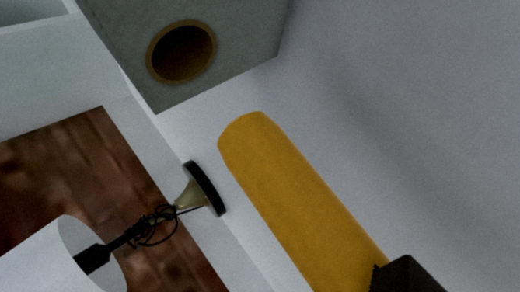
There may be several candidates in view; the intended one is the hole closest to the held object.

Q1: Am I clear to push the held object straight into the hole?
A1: Not yet. Swing the held object's tail end 4° away from the camera, pivoting on its leading end. Shift the held object 3.1 mm away from the camera. Then push it straight in.
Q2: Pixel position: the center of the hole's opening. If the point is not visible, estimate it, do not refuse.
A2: (184, 55)
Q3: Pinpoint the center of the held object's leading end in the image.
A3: (238, 126)
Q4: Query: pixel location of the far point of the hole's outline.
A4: (197, 72)
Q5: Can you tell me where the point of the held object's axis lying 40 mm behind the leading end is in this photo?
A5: (330, 248)
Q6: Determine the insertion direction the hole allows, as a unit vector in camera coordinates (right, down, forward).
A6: [-0.61, -0.78, 0.12]
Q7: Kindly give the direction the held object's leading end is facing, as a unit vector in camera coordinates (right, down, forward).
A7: [-0.60, -0.78, 0.19]
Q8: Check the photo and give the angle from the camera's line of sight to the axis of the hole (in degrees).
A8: 50°
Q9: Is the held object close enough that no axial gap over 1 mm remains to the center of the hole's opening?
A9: No
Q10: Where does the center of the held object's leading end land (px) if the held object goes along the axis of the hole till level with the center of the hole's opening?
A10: (178, 49)
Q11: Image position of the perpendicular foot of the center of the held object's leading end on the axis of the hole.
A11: (241, 129)
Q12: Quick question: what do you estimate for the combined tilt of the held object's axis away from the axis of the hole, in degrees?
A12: 4°
